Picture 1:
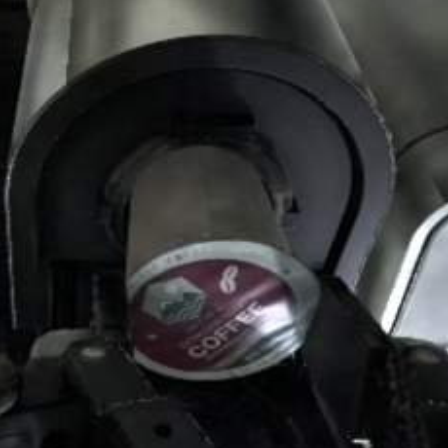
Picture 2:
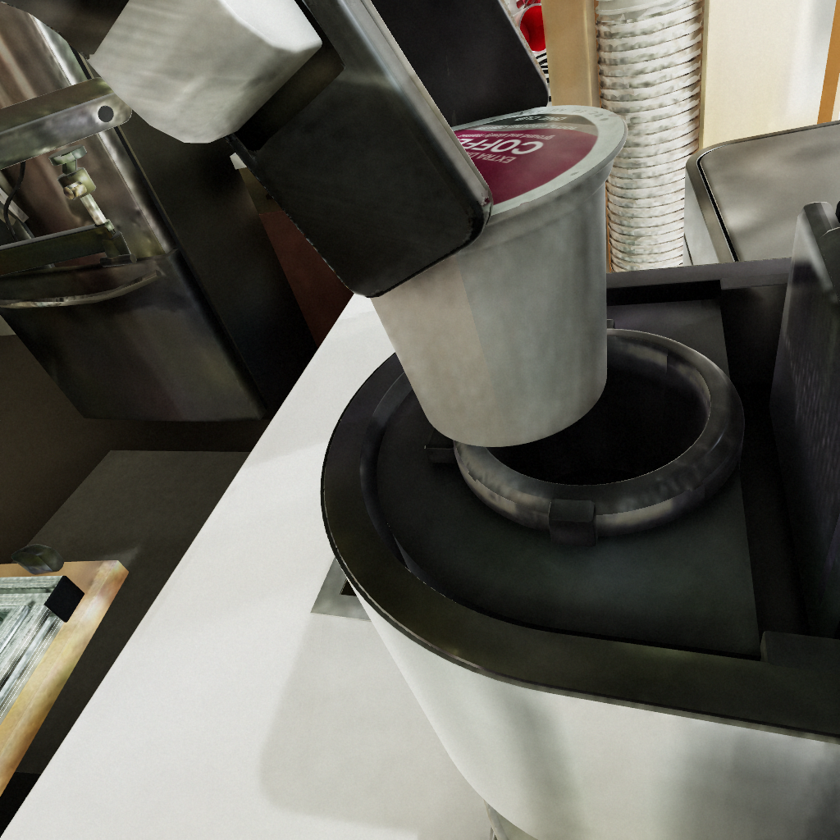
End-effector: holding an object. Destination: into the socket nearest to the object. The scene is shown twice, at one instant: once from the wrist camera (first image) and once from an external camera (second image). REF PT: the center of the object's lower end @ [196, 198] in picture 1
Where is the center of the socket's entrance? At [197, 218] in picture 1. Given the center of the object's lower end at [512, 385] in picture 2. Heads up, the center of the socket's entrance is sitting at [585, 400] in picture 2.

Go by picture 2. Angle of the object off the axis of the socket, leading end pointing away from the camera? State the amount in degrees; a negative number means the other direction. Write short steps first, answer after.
If it were straight, the object would be seen about 52° from end-on
It's seen about 53° from end-on
Its rear end leans 53 - 52 = 1° away from the camera, so its leading end points toward the camera
=> -1

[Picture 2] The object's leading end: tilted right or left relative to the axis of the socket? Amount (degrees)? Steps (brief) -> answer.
Leading end at [512, 385]
30 mm back along its center line: [479, 250]
If it were straight, that would be at [484, 250]
The difference has a component of 4.9 px left
At about 5.86 px/mm, that's 4.9 / 5.86 = 0.8 mm
Its rear end leans asin(0.8 / 30) = 2° that way, so its leading end points right
=> Right, 2°

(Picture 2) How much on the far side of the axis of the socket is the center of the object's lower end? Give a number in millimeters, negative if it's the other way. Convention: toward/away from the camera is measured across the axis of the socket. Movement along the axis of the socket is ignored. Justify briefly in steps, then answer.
Picture 2: leading end at [512, 385], socket at [585, 400]
Picture 1: leading end at [196, 198], socket at [197, 218]
Let g be the gap along the axis, d the offset away from picture 2's camera, and s the offset to the right in picture 2
s ≈ -14.1 mm
In picture 2 it looks 4.5 mm out along the axis: 0.76 g + 0.64 d + 0.05 s = 4.5
In picture 1 it looks 0.3 mm across the axis (right is positive): 1.0 d - 0.02 s = 0.3
Solving: g = 6.8 mm, d = 0.0 mm
=> 0.0

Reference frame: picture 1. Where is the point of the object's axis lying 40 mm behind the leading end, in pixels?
[213, 302]

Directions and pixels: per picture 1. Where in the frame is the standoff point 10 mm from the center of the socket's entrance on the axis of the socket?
[200, 241]

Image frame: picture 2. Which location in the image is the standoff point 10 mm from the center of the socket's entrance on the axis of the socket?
[581, 361]

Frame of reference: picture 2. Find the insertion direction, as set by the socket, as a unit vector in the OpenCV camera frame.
[0.25, 0.74, 0.62]

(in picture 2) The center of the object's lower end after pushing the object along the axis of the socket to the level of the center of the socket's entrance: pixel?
[516, 410]

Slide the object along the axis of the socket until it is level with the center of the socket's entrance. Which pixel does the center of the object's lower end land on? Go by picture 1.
[194, 183]

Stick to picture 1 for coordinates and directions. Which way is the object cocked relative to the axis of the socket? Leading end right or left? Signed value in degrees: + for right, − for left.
-1
